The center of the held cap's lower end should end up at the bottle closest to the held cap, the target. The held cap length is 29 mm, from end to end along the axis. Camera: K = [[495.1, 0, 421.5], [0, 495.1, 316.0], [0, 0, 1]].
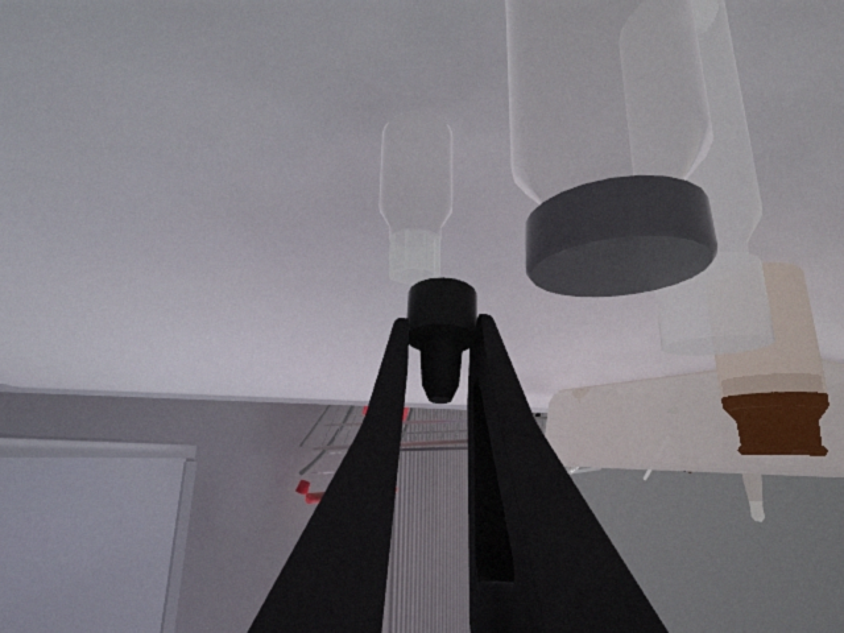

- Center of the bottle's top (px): (414, 276)
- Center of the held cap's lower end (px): (442, 295)
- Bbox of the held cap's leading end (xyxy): [408, 277, 476, 311]
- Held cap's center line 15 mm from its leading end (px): (441, 346)
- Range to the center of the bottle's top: 13.0 cm
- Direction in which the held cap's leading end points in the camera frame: [0.02, -0.89, 0.46]
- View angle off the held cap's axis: 60°
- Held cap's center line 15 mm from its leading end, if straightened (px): (441, 350)
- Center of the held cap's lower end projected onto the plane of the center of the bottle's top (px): (442, 282)
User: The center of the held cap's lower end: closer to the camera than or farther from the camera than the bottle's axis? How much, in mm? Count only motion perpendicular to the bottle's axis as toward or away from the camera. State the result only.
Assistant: 4.4 mm farther
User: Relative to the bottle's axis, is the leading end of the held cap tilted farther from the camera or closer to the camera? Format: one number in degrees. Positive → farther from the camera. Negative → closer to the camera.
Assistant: 12
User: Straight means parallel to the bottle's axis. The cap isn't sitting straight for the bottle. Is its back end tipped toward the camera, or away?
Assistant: Toward
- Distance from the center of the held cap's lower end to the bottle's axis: 8.6 mm
